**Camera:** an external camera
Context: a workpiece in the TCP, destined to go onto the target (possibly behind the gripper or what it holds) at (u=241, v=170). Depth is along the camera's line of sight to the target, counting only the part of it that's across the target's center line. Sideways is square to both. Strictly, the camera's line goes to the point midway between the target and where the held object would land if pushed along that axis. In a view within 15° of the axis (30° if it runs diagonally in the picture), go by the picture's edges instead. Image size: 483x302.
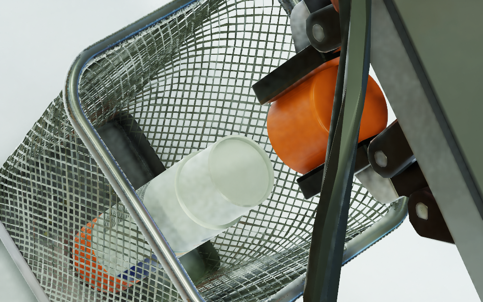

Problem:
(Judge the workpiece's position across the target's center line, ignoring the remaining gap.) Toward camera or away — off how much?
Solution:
5 mm away from the camera.
